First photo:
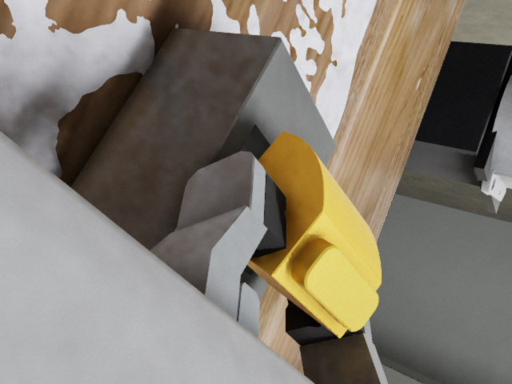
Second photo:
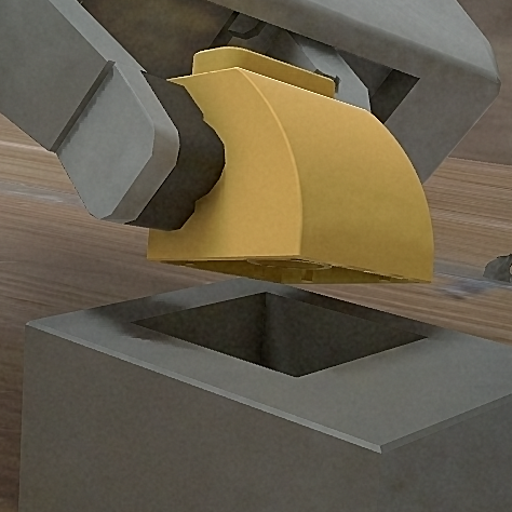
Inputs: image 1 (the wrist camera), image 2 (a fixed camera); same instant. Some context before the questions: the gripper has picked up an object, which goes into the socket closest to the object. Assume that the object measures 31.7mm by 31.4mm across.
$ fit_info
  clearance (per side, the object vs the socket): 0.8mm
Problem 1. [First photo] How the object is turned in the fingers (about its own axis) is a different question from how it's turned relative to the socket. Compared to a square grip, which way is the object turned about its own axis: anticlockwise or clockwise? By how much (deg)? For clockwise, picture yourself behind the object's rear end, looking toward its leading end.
1° anticlockwise

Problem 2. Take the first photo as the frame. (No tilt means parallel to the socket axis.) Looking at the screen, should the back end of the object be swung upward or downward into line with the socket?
upward

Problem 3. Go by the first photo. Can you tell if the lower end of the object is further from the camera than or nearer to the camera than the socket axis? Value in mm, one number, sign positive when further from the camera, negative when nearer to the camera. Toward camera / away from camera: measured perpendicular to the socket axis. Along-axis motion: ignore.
-1.7

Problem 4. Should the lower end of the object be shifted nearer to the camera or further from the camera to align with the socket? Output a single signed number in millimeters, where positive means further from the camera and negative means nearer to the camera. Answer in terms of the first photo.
1.7

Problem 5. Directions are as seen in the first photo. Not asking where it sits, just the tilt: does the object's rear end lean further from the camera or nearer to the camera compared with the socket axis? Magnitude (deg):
17° nearer

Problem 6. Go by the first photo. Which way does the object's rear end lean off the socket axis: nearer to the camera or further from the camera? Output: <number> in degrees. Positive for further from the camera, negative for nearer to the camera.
-17

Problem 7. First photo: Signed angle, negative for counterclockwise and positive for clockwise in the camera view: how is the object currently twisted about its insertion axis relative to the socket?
4°
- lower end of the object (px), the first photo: x=275, y=212
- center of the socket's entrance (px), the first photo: x=252, y=204
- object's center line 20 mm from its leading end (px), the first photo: x=325, y=239
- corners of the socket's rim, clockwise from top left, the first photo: x=255, y=123, x=297, y=182, x=250, y=275, x=194, y=232
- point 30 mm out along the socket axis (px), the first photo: x=348, y=236
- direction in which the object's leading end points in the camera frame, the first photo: [-0.56, -0.29, 0.77]
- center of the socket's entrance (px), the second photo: x=279, y=329
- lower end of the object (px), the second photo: x=288, y=272
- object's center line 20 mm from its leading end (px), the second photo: x=297, y=145
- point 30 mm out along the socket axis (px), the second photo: x=294, y=138
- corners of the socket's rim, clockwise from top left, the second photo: x=128, y=322, x=265, y=291, x=428, y=337, x=296, y=377
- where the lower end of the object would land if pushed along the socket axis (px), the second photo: x=284, y=327
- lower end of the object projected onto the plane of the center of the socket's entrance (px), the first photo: x=249, y=203
